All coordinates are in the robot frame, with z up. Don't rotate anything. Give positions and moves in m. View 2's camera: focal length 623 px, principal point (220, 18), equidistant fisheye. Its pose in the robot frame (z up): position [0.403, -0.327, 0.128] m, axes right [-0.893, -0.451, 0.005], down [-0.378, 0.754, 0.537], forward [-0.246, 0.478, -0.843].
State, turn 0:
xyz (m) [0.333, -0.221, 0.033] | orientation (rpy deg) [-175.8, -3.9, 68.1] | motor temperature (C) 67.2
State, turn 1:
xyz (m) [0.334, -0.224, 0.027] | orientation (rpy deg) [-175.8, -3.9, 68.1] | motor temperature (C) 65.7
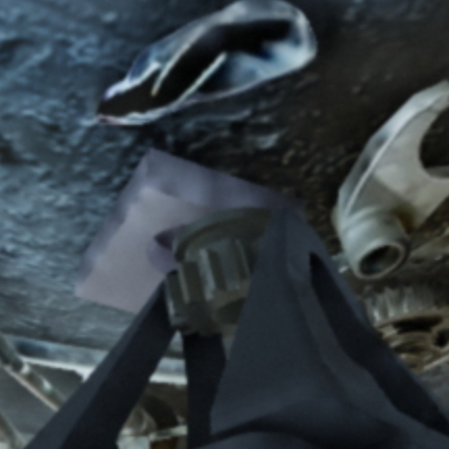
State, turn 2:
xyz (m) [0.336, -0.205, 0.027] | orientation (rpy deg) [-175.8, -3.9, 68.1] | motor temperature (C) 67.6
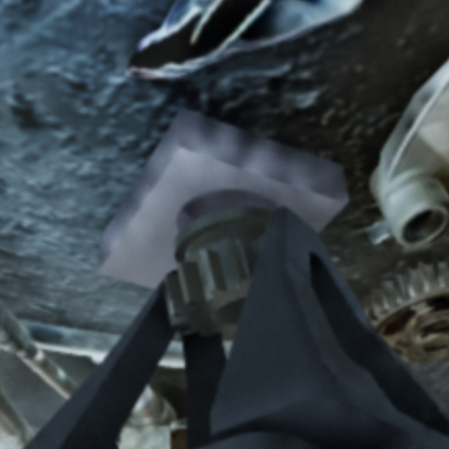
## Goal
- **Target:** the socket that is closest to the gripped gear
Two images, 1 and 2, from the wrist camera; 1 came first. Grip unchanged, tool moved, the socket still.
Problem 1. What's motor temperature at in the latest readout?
67.6 C
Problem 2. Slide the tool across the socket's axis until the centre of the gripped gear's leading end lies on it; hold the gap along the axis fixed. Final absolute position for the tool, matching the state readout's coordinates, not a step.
[0.332, -0.199, 0.027]
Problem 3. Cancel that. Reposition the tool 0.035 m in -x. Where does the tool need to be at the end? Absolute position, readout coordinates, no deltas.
[0.301, -0.205, 0.027]
